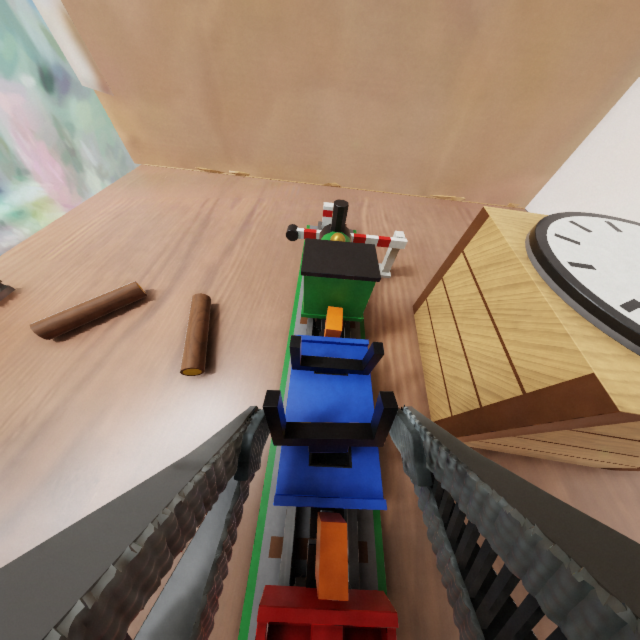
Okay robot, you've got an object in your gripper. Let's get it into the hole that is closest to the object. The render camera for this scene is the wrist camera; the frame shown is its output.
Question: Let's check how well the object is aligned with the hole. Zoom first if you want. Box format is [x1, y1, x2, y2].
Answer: [250, 390, 390, 530]
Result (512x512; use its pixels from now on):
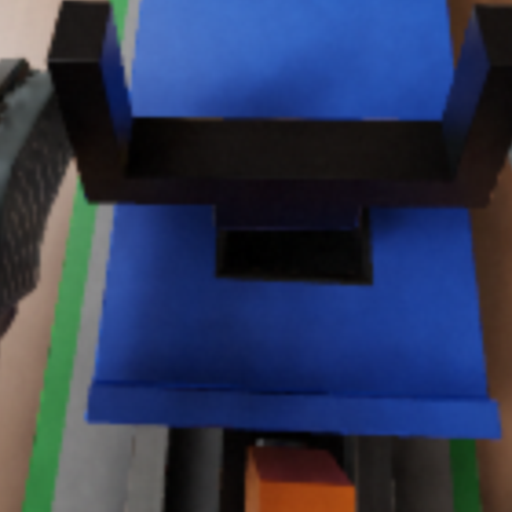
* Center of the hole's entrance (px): (294, 234)
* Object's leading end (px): (284, 205)
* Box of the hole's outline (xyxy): [221, 194, 365, 277]
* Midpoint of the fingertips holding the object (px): (290, 111)
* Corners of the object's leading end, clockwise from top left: (219, 177), (348, 179), (353, 234), (216, 232)
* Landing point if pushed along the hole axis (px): (277, 209)

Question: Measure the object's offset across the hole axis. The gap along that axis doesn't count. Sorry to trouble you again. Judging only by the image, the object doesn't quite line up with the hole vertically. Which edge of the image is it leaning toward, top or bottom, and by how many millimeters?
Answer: Top, 3.3 mm

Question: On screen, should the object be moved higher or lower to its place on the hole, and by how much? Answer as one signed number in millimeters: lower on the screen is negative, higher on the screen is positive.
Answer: -3.3 mm

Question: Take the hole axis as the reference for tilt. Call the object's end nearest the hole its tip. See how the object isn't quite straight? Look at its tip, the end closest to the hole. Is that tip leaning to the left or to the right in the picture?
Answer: Right

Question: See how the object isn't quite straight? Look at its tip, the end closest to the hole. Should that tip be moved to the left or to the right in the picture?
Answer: Left

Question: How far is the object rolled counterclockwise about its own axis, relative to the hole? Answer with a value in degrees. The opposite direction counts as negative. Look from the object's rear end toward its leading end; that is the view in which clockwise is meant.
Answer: 1

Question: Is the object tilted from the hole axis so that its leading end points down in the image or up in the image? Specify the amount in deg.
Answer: 20° down

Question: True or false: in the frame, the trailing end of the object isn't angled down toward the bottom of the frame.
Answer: True

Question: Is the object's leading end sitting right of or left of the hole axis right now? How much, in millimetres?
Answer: 2.5 mm left

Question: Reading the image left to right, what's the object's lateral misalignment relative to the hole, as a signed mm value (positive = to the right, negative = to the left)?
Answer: -2.5 mm
